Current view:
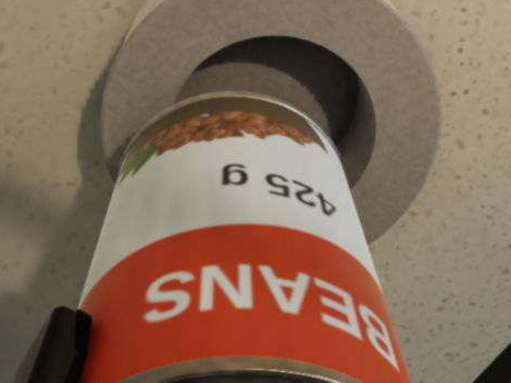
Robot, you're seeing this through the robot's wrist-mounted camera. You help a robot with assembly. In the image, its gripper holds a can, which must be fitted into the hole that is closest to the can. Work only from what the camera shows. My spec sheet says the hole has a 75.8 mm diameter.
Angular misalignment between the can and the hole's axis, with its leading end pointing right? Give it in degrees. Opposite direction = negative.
0
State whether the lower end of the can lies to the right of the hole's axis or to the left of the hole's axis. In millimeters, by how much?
Left, 15.0 mm
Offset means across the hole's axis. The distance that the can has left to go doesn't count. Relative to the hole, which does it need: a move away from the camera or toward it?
toward
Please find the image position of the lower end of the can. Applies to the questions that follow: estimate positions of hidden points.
[232, 198]
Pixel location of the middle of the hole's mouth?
[272, 135]
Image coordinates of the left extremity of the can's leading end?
[115, 205]
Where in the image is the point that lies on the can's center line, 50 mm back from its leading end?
[233, 299]
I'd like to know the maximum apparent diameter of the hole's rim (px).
208 px
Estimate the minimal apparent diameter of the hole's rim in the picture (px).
187 px
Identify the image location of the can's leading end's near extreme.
[224, 90]
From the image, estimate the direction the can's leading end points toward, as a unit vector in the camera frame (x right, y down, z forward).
[-0.05, -0.41, 0.91]
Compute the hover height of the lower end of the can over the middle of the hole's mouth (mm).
33.4 mm
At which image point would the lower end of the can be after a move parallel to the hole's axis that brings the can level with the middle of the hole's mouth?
[232, 151]
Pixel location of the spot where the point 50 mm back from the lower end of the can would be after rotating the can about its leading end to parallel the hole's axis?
[231, 298]
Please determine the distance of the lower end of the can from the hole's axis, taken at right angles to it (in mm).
16.1 mm
